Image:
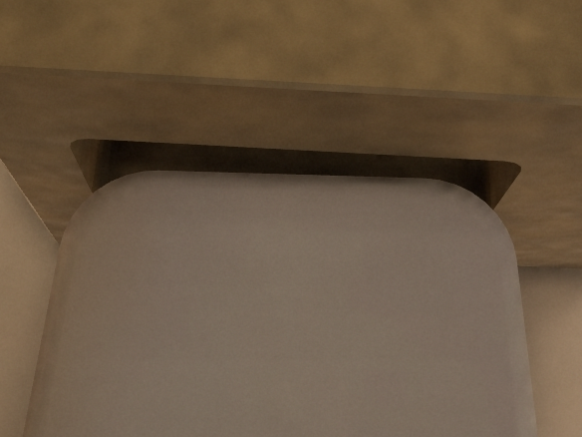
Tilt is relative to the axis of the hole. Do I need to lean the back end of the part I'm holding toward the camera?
No.
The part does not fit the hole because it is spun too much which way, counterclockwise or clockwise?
counterclockwise
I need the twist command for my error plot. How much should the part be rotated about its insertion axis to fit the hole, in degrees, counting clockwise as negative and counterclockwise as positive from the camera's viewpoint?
-2°
